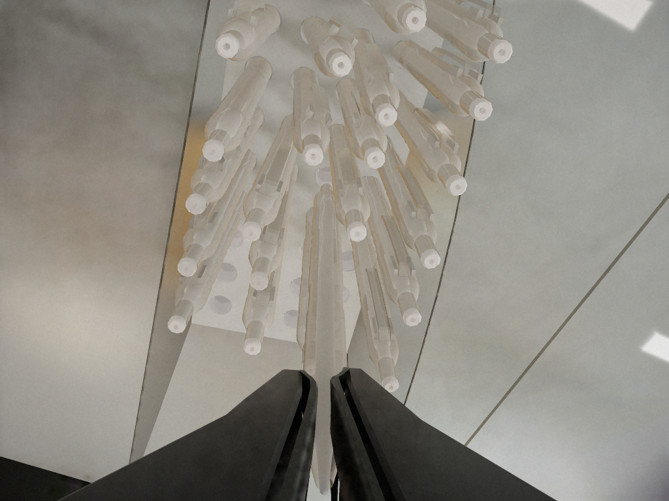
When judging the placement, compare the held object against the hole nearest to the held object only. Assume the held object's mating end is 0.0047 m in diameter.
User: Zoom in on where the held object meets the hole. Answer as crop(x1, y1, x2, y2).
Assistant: crop(280, 130, 380, 230)
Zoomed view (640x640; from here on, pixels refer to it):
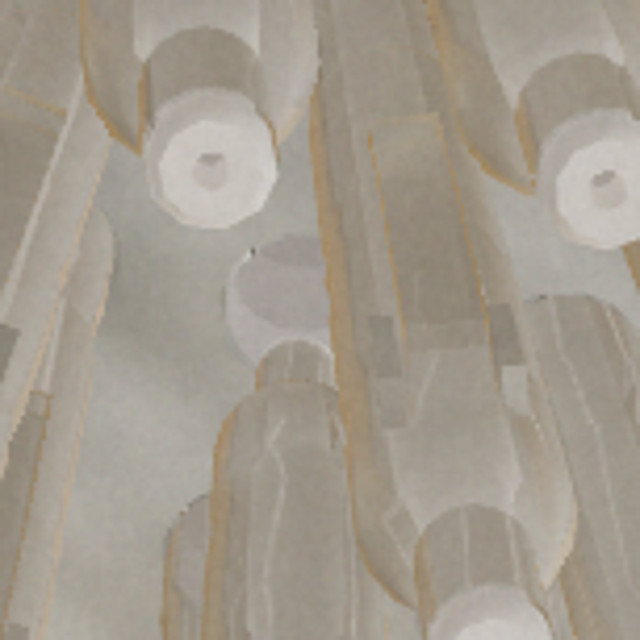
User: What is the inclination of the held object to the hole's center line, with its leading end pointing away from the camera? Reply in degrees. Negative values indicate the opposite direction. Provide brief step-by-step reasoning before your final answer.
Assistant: If it were straight, the held object would be seen about 22° from end-on
It's seen about 20° from end-on
Its rear end leans 22 - 20 = 2° toward the camera, so its leading end points away from the camera
Answer: +2
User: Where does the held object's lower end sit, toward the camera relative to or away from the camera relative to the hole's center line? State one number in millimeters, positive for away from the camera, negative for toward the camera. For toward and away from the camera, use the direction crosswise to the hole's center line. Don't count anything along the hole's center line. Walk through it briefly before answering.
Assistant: Leading end at [297, 366], hole at [302, 312]
Gap along the axis ≈ 17.7 mm
Pushed straight in, it lands at [299, 262]
Its miss has a component of 49.9 px toward the camera
Scale that way ≈ 14.87 px/mm
Offset = 49.9 / 14.87 = 3.4 mm
Answer: -3.4
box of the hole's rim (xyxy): [226, 241, 377, 381]
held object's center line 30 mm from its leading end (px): [296, 567]
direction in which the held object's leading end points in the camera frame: [-0.01, -0.45, 0.90]
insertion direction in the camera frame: [0.00, -0.47, 0.88]
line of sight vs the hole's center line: 21°
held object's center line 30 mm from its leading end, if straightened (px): [292, 585]
